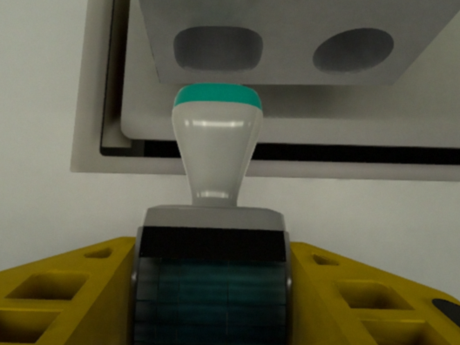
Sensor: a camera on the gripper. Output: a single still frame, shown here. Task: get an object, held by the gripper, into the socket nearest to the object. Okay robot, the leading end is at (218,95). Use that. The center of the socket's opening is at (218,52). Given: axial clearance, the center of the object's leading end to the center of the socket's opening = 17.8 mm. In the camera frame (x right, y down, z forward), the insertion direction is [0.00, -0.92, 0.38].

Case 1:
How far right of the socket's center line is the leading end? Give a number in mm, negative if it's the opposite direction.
0.0

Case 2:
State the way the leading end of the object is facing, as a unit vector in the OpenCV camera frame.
[0.03, -0.92, 0.40]

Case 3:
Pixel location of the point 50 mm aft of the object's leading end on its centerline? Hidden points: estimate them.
(212,260)

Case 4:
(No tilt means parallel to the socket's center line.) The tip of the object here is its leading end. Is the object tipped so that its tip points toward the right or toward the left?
Its tip points toward the right.

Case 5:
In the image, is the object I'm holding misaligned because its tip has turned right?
Yes

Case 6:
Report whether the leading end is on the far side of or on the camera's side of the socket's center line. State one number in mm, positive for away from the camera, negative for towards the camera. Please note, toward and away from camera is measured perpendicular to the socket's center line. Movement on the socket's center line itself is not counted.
-1.9

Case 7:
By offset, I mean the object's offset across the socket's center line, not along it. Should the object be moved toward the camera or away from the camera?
away from the camera

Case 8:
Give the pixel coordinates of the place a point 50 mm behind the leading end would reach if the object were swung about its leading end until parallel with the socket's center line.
(218,260)

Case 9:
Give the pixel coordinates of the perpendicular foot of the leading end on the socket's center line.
(218,98)

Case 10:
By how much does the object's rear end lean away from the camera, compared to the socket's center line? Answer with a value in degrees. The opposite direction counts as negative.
-1

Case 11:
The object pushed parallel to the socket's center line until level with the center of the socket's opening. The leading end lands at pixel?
(218,49)

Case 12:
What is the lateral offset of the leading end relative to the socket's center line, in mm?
1.9 mm

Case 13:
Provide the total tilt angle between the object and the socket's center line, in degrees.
2°
